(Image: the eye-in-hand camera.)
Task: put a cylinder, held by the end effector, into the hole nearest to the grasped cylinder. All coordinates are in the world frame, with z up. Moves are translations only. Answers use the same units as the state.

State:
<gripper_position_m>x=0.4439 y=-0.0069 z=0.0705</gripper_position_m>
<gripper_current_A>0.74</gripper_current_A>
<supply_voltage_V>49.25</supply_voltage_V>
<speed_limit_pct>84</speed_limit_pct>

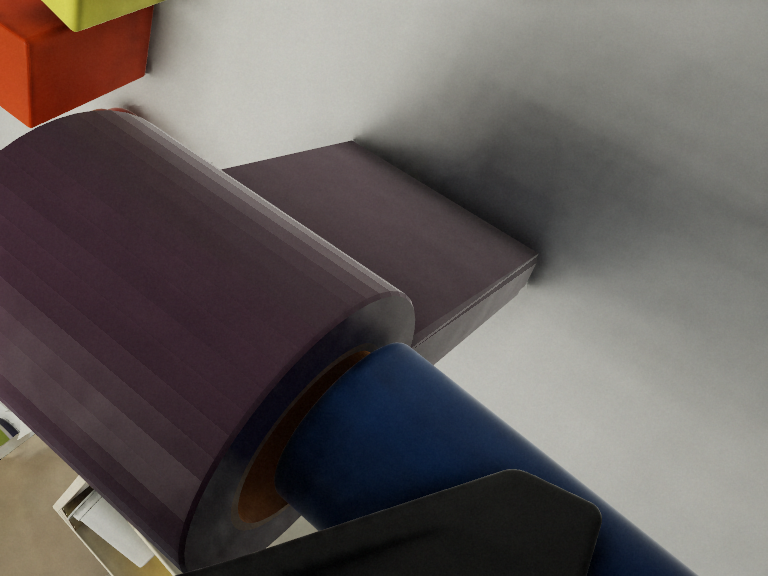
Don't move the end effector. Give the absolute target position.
x=0.4439 y=-0.0069 z=0.0705
